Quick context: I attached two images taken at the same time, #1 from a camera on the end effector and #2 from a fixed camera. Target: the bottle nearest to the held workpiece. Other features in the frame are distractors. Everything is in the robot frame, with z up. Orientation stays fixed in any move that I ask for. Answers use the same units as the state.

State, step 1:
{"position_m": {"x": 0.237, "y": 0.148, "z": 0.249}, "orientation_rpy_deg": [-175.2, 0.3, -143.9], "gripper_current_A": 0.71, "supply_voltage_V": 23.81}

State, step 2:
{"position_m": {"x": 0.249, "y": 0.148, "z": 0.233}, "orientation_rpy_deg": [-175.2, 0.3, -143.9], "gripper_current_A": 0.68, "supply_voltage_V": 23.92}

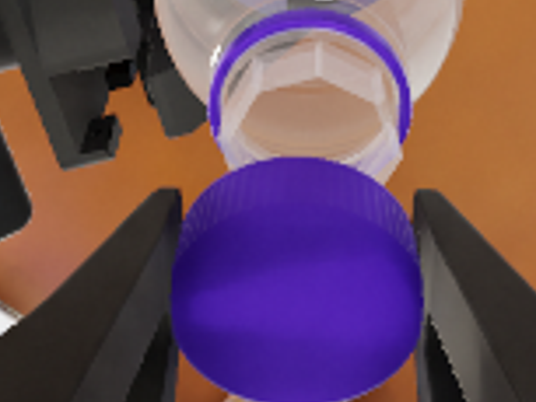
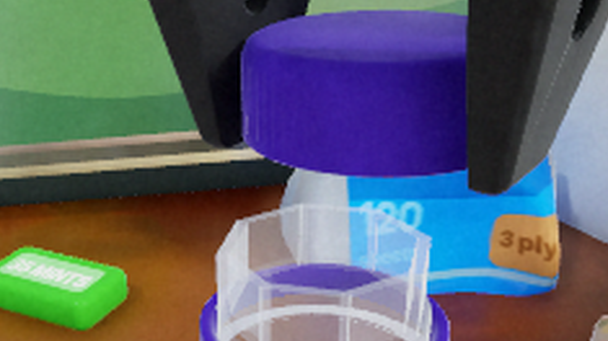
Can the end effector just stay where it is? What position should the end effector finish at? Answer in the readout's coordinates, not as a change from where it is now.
{"x": 0.249, "y": 0.148, "z": 0.233}

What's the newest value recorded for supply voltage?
23.92 V

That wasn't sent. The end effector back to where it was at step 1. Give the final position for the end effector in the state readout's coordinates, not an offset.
{"x": 0.237, "y": 0.148, "z": 0.249}

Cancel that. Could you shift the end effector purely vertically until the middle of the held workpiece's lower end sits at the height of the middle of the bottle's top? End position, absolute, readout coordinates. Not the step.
{"x": 0.249, "y": 0.148, "z": 0.222}
